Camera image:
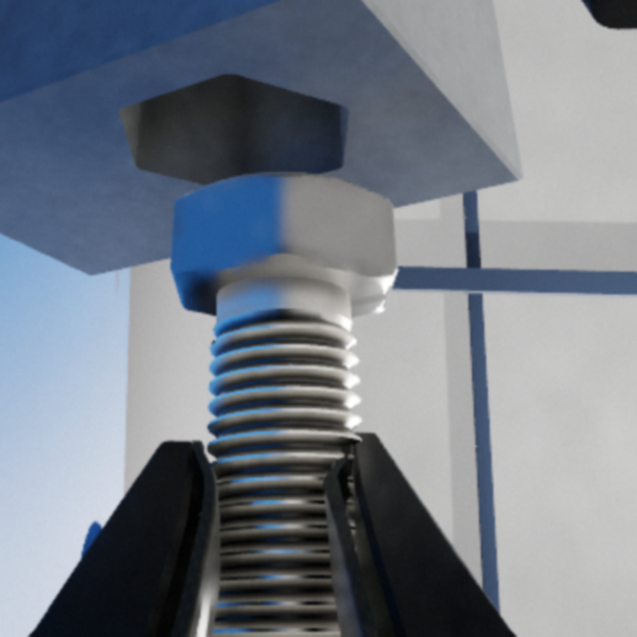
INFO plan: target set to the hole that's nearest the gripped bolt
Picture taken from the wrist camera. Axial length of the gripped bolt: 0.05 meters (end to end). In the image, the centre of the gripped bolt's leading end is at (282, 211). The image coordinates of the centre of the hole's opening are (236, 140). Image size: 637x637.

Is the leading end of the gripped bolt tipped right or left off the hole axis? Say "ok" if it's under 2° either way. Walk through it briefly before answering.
Leading end at (282, 211)
30 mm back along its center line: (285, 494)
If it were straight, that would be at (287, 493)
The difference has a component of 1.9 px left
At about 10.17 px/mm, that's 1.9 / 10.17 = 0.2 mm
Its back end leans asin(0.2 / 30) = 0° that way
Answer: ok

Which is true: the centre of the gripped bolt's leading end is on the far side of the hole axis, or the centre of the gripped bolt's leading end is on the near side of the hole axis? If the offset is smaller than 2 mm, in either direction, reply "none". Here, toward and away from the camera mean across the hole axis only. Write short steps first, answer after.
Leading end at (282, 211), hole at (236, 140)
Gap along the axis ≈ 11.0 mm
Pushed straight in, it lands at (280, 127)
Its miss has a component of 12.6 px to the near side
Scale that way ≈ 3.86 px/mm
Offset = 12.6 / 3.86 = 3.3 mm
Answer: Near side

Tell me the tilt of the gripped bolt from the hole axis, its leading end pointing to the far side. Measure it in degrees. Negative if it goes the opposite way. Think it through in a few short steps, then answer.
If it were straight, the gripped bolt would be seen about 66° from end-on
It's seen about 68° from end-on
Its back end leans 68 - 66 = 2° to the far side, so its leading end points to the near side
Answer: -2

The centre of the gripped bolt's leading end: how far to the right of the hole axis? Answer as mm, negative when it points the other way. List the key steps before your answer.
Leading end at (282, 211), hole at (236, 140)
Gap along the axis ≈ 11.0 mm
Pushed straight in, it lands at (280, 127)
Its miss has a component of 44.7 px right
Scale that way ≈ 8.1 px/mm
Offset = 44.7 / 8.1 = 5.5 mm
Answer: 5.5
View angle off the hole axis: 62°
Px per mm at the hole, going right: 8.0
